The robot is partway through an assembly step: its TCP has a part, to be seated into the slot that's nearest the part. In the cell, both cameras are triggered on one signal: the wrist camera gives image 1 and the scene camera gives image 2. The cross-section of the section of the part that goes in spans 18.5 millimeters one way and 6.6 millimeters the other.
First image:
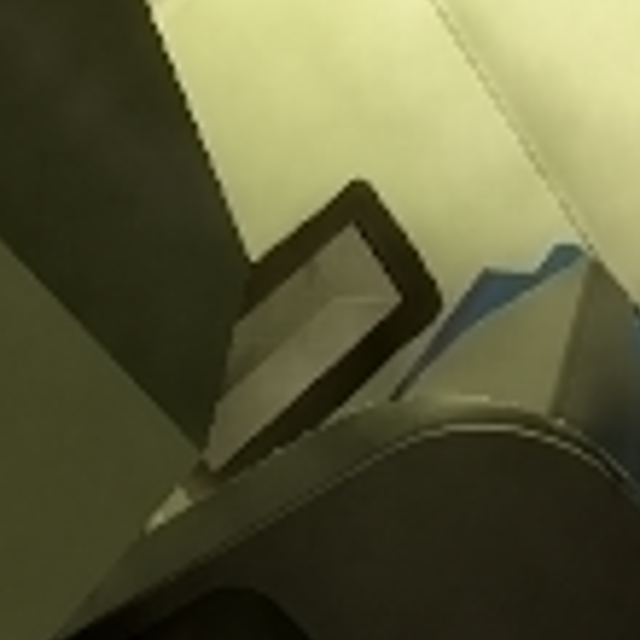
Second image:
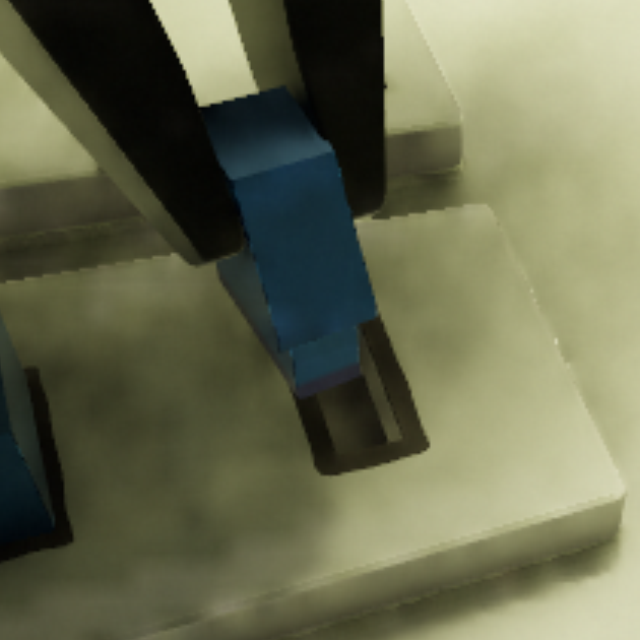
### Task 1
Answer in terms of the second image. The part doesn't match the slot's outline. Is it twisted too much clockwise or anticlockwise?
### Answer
anticlockwise
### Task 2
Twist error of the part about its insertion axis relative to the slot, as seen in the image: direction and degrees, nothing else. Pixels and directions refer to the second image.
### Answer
counterclockwise 12°
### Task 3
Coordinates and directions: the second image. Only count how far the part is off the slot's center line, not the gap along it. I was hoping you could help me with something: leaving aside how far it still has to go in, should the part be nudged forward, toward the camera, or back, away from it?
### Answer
back
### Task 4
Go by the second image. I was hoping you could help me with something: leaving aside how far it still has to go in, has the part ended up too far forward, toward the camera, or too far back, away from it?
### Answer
forward
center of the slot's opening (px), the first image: [287, 345]
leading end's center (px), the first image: [437, 406]
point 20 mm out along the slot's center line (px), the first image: [432, 360]
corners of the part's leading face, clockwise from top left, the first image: [483, 268], [544, 331], [390, 548], [325, 484]
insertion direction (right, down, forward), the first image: [-0.50, 0.12, 0.86]
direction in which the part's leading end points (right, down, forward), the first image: [-0.50, 0.12, 0.86]
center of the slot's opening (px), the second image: [347, 381]
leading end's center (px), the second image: [288, 326]
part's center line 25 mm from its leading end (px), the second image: [260, 139]
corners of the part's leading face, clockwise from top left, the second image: [218, 278], [280, 258], [361, 375], [298, 400]
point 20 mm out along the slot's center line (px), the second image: [335, 258]
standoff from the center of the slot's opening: 13 mm
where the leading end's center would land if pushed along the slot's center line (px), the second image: [300, 403]
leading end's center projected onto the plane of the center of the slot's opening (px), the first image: [343, 394]
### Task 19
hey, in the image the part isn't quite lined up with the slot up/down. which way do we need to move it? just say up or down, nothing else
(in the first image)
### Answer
up
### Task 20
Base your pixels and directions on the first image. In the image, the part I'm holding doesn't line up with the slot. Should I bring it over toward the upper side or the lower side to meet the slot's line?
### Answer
upper
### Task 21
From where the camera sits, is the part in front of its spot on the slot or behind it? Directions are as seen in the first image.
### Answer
behind
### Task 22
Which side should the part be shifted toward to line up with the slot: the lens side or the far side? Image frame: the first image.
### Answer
the lens side
